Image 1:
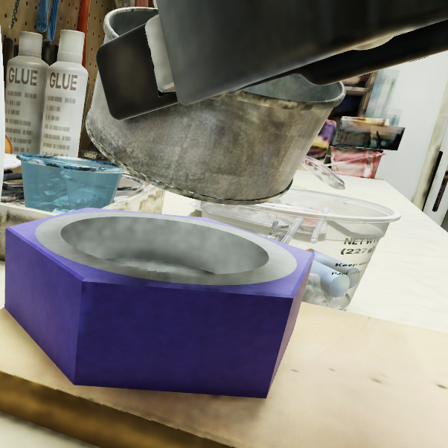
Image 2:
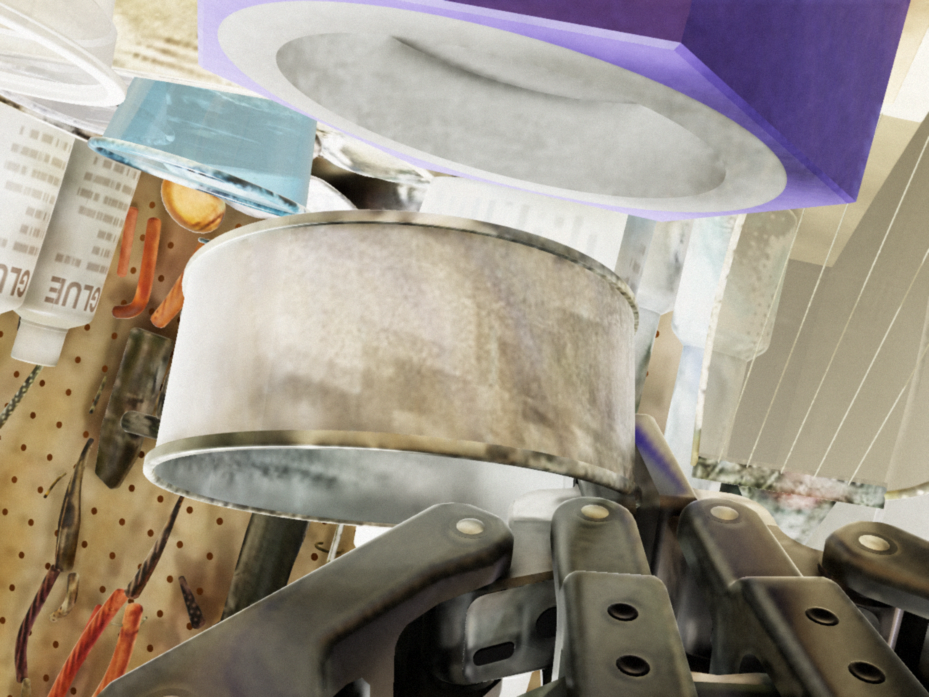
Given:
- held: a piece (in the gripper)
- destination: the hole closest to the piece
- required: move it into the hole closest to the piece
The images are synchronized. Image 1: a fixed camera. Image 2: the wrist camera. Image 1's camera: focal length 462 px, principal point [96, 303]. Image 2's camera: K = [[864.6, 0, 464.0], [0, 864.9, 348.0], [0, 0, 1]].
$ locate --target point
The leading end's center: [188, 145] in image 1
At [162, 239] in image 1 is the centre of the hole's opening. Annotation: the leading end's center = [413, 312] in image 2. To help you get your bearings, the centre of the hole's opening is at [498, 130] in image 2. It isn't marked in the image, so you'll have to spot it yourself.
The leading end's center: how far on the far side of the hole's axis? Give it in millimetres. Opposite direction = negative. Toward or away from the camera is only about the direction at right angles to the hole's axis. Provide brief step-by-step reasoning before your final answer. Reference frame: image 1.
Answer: Image 1: leading end at [188, 145], hole at [162, 239]
Image 2: leading end at [413, 312], hole at [498, 130]
Let g be the gap along the axis, d the offset away from image 1's camera, and s the offset to the right in image 1
s ≈ 4.7 mm
In image 1 it looks 38.0 mm out along the axis: 0.97 g + 0.24 d = 38.0
In image 2 it looks -6.8 mm across the axis (right is positive): -0.84 d - 0.54 s = -6.8
Solving: g = 37.9 mm, d = 5.1 mm
Final answer: 5.1
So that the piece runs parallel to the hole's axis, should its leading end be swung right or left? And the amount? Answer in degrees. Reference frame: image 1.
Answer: right, 11 degrees
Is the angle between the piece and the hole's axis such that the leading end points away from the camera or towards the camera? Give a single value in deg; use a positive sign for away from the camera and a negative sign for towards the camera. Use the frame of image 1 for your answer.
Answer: 20
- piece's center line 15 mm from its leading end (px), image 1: [202, 108]
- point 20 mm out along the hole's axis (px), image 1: [169, 191]
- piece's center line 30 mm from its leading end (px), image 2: [399, 468]
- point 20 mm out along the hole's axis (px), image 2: [471, 231]
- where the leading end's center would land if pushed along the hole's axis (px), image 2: [464, 119]
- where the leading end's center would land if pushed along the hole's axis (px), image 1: [174, 238]
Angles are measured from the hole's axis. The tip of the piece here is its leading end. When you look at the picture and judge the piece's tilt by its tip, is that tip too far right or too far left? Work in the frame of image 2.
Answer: The tip is too far left.
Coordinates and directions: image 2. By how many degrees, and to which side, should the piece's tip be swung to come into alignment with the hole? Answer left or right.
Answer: 10 degrees, right
